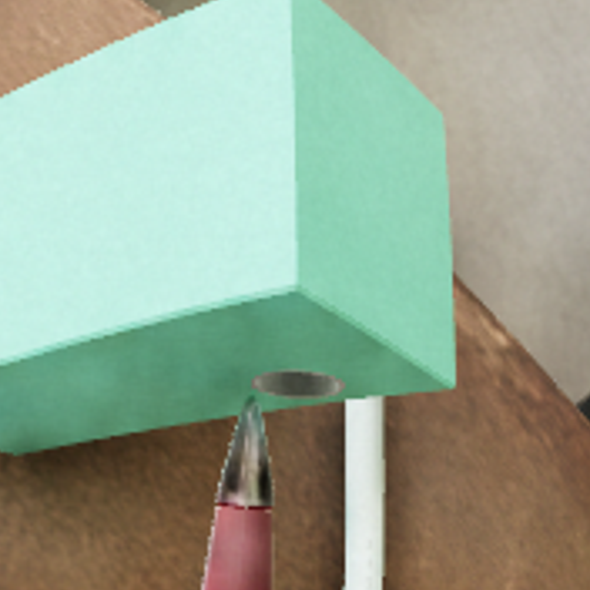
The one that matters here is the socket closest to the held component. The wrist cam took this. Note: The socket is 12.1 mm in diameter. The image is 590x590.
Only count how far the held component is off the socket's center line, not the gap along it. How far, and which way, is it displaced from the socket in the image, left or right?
6.4 mm left
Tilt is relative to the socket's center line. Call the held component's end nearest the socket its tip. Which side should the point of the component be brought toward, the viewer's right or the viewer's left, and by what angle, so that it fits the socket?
The viewer's left, 3.0°
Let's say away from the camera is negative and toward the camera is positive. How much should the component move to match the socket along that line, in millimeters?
-4.3 mm
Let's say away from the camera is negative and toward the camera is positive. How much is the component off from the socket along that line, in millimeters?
+4.3 mm
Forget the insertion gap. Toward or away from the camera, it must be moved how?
Away from the camera
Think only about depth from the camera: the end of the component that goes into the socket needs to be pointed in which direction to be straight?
Away from the camera
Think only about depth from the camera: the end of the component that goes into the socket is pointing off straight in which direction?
Toward the camera
